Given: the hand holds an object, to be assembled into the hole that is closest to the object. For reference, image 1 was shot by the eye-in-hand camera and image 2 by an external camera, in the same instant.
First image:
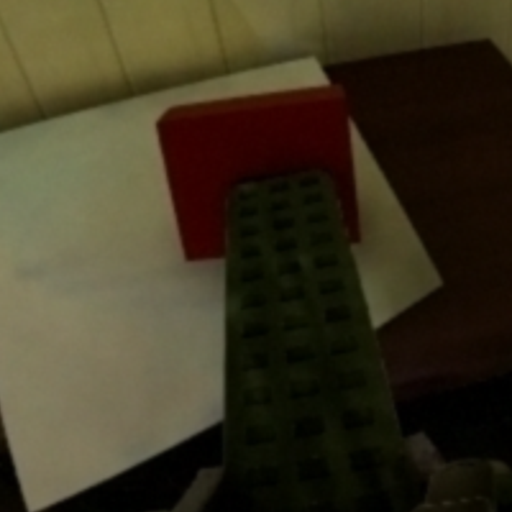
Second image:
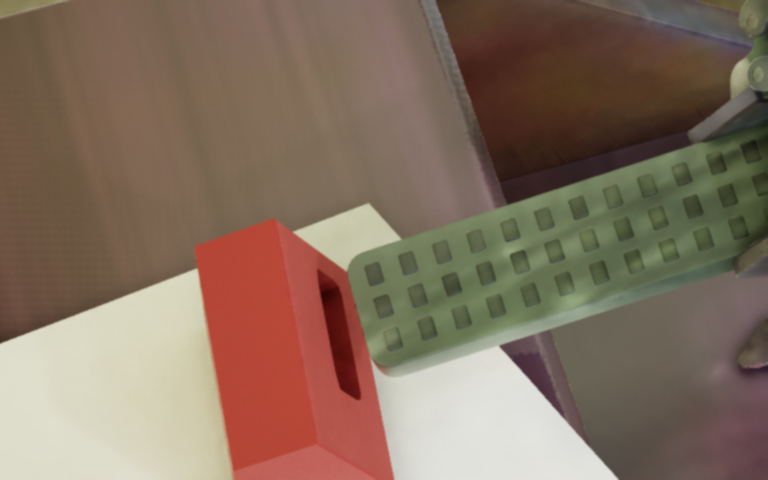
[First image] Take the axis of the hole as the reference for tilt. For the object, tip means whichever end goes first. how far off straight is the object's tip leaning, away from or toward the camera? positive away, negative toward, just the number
-10.6°
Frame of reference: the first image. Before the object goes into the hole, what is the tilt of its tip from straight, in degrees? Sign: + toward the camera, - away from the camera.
+10.6°
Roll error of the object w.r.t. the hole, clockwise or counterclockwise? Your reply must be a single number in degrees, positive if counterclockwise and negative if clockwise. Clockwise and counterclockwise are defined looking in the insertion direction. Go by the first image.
+3.1
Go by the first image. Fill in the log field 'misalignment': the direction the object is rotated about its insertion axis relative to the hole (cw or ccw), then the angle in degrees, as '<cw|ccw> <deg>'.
ccw 3.1
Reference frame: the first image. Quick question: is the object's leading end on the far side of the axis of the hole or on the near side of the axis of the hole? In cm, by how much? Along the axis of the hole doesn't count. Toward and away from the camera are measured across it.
near side, 0.6 cm
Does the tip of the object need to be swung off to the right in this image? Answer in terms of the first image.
Yes.
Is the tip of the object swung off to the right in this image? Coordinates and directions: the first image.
No.
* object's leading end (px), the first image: (281, 192)
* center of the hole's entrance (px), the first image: (284, 195)
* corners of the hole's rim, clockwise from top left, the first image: (229, 179), (333, 166), (338, 211), (237, 222)
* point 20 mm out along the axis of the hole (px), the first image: (283, 212)
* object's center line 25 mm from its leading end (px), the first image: (285, 225)
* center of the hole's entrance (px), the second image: (339, 335)
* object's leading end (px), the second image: (361, 321)
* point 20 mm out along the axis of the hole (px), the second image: (388, 318)
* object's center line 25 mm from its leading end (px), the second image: (426, 300)
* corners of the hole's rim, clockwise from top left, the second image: (315, 266), (339, 284), (363, 403), (338, 388)
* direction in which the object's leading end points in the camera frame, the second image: [-0.95, 0.31, 0.08]
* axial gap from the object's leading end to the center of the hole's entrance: 1.2 cm
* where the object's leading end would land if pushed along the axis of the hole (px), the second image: (332, 331)
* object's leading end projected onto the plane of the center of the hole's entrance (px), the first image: (281, 182)
